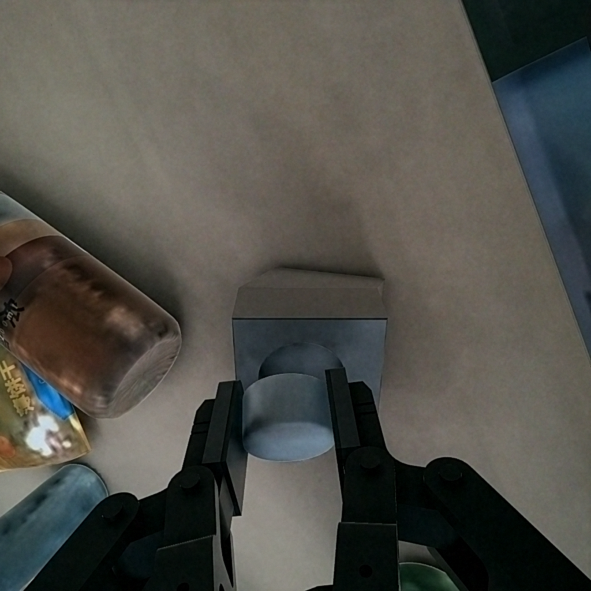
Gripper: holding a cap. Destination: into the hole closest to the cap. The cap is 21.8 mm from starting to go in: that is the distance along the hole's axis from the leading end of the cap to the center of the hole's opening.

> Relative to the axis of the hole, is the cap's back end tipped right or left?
Right

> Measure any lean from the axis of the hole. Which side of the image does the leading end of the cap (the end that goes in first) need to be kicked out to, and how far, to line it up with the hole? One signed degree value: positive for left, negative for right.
-4°
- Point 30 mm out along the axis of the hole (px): (303, 434)

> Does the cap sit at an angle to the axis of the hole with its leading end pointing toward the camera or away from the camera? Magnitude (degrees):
Toward, 23°

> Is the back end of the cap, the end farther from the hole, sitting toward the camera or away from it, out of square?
Away from it
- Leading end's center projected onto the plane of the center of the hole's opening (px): (287, 358)

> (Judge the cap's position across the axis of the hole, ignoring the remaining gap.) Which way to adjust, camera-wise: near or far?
Far.
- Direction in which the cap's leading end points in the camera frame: [-0.07, -0.76, 0.64]
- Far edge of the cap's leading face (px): (286, 415)
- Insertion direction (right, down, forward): [0.00, -0.45, 0.89]
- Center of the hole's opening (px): (301, 379)
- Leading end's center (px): (286, 395)
